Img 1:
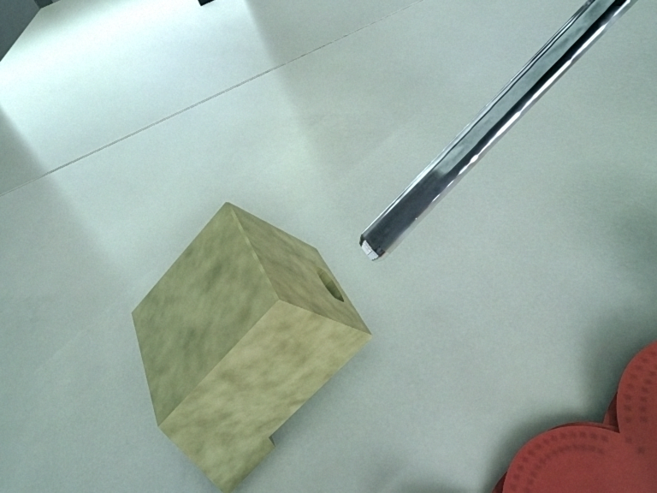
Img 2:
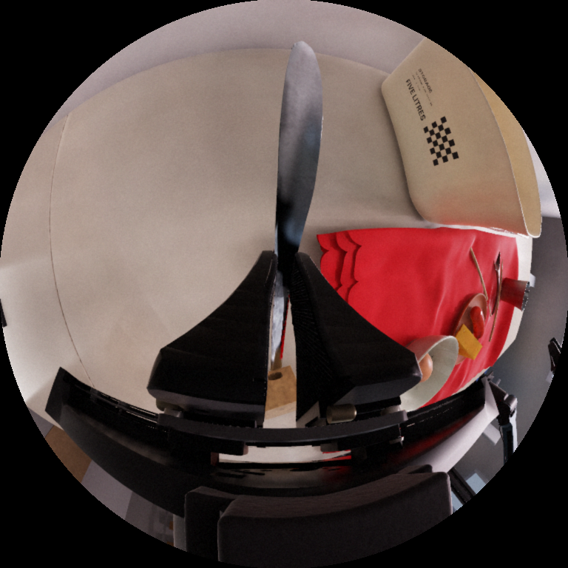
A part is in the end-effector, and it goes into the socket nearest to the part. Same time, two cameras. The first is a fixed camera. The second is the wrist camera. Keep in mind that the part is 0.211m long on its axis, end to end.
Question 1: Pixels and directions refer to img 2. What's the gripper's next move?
Shift the part 2 mm closer to the camera. Then push it straight in.
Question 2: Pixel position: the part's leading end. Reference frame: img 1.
[366, 252]
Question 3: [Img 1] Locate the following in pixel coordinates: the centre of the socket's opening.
[328, 283]
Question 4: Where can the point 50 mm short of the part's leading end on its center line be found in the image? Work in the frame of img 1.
[502, 114]
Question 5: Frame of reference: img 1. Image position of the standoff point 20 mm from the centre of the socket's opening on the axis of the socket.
[377, 233]
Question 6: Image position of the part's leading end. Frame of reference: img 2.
[275, 368]
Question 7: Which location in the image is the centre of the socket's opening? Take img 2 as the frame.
[275, 376]
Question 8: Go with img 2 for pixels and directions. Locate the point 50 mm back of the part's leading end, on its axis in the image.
[278, 338]
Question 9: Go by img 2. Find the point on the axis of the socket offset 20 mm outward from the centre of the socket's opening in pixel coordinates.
[275, 367]
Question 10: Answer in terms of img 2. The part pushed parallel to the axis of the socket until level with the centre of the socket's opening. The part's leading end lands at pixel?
[275, 374]
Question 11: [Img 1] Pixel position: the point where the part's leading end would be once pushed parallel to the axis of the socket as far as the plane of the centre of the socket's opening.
[333, 286]
